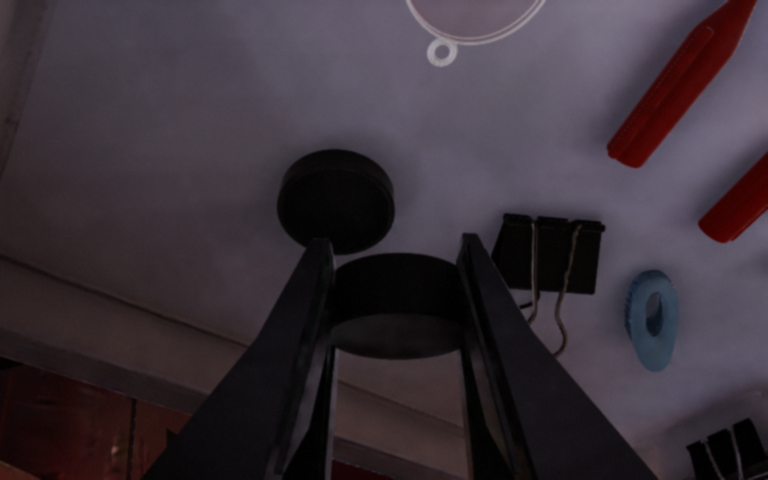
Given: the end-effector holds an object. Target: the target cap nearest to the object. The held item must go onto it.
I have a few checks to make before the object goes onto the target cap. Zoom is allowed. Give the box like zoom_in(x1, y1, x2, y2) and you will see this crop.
zoom_in(150, 60, 570, 480)
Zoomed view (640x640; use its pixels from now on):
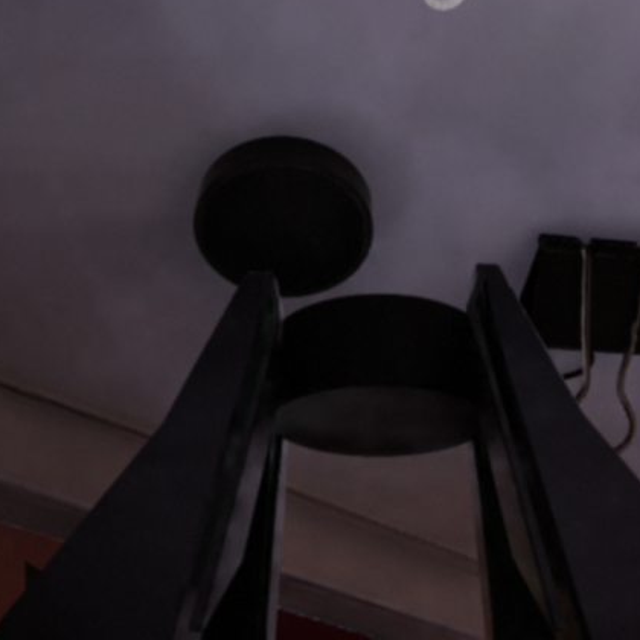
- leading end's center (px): (378, 341)
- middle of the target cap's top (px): (283, 234)
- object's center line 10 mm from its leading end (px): (378, 405)
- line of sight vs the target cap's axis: 40°
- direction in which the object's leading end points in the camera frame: [0.01, -0.87, 0.49]
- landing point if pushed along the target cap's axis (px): (372, 229)

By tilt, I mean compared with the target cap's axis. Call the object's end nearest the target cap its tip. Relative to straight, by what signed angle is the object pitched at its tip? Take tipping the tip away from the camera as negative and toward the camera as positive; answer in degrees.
+18°

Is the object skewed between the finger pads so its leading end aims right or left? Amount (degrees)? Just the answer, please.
0°

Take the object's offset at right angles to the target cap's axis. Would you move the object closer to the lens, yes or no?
No

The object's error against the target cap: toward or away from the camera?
Toward
